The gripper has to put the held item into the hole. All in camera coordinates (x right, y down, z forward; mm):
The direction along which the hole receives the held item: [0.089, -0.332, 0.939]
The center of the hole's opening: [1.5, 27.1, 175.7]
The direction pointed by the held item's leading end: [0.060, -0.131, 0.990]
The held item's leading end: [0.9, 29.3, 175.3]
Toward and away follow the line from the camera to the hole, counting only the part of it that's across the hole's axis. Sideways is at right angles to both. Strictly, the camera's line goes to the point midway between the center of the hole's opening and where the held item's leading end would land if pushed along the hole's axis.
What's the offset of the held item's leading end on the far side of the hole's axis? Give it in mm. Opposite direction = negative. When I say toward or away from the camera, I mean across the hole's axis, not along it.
2.0

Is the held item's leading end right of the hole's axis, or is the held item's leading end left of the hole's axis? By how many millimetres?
Left, 0.1 mm

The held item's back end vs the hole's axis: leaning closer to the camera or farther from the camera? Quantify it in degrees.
Closer, 12.0 degrees
